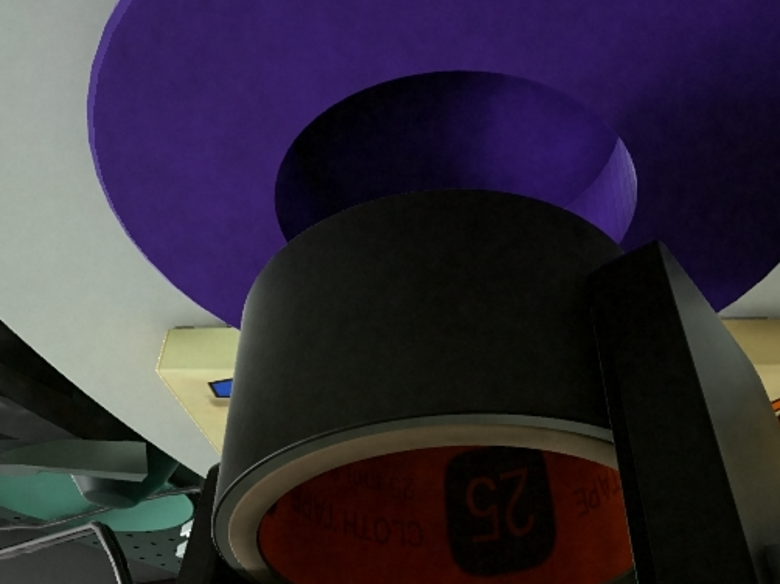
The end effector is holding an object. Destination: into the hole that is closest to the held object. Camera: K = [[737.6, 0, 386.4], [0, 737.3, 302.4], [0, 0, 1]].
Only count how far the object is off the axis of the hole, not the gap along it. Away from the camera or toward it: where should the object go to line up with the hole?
Away from it
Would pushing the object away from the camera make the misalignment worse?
No
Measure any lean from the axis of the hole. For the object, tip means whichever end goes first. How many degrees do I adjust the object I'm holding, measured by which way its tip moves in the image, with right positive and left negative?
3.9°
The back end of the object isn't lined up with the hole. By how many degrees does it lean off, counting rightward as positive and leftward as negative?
+3.9°
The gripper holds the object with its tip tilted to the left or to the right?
The tip is tilted to the left.
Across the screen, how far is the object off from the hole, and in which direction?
1.1 mm to the left
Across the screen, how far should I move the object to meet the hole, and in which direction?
1.1 mm to the right
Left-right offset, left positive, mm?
1.1 mm
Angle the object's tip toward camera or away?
toward
